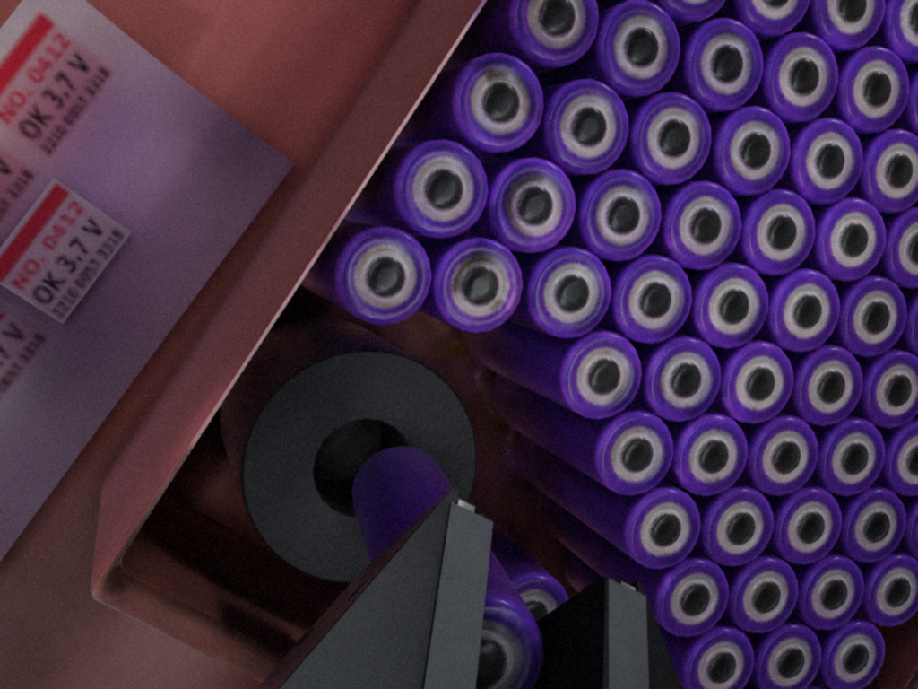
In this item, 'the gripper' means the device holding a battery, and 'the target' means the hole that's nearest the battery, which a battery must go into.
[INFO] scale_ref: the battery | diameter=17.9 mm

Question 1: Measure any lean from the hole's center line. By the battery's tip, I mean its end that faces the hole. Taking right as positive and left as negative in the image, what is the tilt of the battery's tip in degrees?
6°

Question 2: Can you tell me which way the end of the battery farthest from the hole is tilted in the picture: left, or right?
Left

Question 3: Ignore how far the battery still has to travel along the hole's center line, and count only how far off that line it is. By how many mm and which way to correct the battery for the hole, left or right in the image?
3.7 mm left

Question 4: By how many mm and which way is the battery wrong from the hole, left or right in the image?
3.7 mm right

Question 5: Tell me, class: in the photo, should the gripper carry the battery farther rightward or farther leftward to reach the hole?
It should carry it farther leftward.

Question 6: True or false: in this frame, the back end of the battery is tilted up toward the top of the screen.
False

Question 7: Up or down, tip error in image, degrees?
Up 2°

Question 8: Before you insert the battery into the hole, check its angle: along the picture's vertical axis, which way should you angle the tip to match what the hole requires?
Down

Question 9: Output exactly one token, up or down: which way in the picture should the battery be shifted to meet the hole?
up
